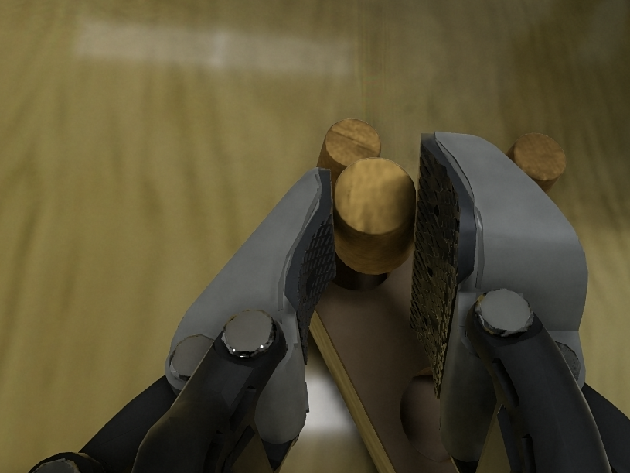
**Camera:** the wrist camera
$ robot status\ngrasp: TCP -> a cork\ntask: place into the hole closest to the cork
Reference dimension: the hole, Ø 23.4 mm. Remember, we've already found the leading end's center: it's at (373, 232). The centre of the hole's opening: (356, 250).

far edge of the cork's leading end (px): (387, 194)
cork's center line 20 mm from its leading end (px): (374, 209)
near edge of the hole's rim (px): (343, 288)
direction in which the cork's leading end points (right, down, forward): [0.01, 0.35, 0.94]
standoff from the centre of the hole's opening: 14.8 mm
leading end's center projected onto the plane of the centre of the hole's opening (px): (366, 251)
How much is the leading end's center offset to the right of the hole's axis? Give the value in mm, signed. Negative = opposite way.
+2.6
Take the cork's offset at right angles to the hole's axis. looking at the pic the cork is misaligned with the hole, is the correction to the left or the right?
to the left
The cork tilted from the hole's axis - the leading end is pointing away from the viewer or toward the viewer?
away
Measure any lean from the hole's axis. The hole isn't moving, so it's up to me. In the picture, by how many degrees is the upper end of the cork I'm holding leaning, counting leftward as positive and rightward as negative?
5°
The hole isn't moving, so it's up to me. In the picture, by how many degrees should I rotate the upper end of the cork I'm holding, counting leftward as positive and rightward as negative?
-5°
